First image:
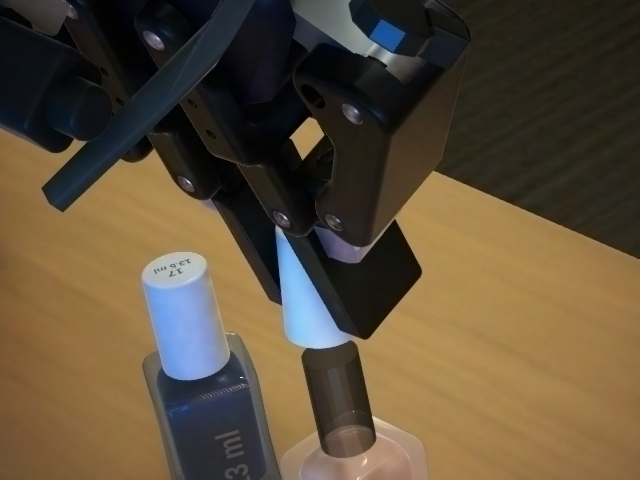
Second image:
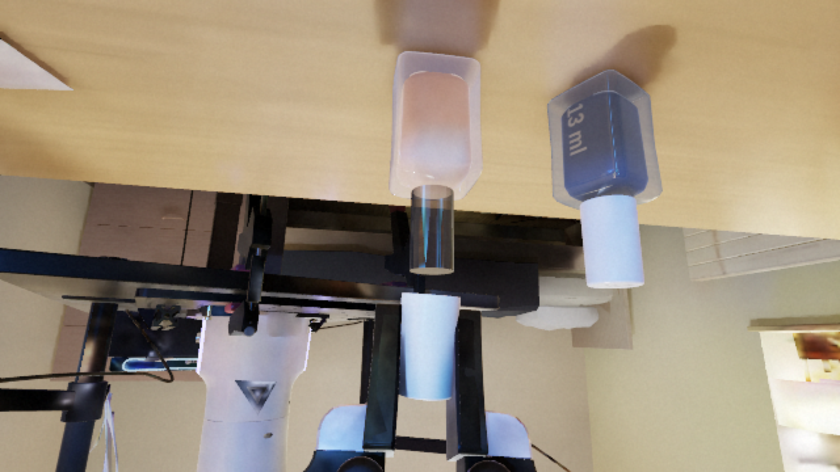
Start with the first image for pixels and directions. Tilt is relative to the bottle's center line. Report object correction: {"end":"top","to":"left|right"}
{"end":"top","to":"left"}
